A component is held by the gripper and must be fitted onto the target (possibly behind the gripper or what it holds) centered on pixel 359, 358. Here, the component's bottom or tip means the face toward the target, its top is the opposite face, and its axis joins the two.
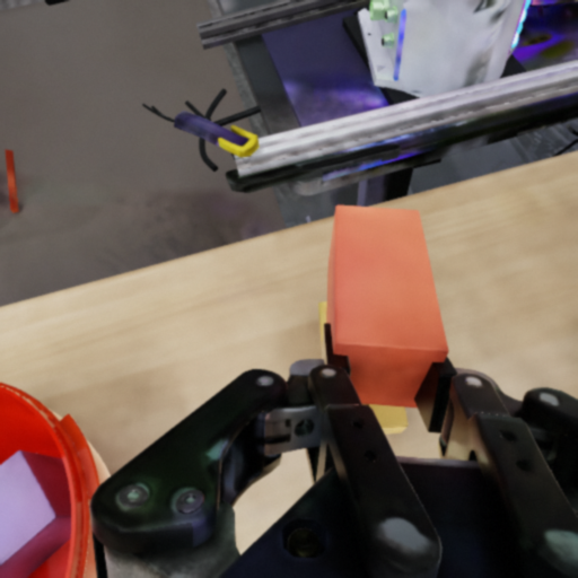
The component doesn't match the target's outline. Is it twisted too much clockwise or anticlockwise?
clockwise

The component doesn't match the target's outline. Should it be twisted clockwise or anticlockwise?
anticlockwise

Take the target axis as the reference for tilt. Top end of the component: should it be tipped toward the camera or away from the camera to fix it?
toward

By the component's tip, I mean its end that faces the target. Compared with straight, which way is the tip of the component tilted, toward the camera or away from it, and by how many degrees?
Toward the camera, 17°

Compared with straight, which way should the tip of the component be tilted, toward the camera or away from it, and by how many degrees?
Away from the camera, 17°
